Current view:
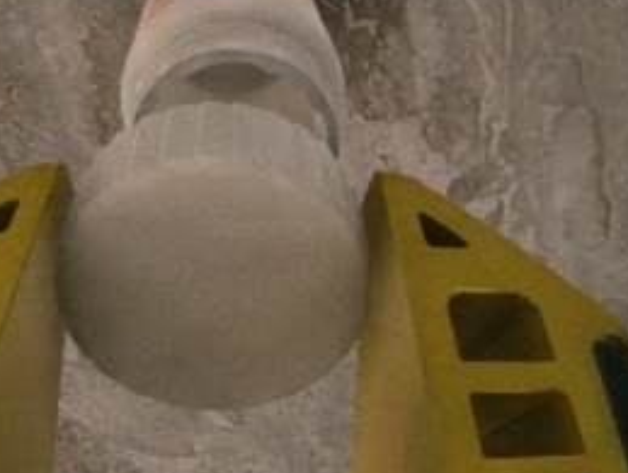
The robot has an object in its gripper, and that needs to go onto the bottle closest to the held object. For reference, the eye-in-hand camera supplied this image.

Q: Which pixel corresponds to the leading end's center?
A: [215, 235]
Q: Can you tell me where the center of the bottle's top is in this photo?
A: [234, 150]
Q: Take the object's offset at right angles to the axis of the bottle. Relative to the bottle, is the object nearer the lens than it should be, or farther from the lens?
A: Farther
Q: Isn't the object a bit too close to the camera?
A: No
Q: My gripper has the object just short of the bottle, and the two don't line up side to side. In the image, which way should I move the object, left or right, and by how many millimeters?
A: Right, 2.9 mm
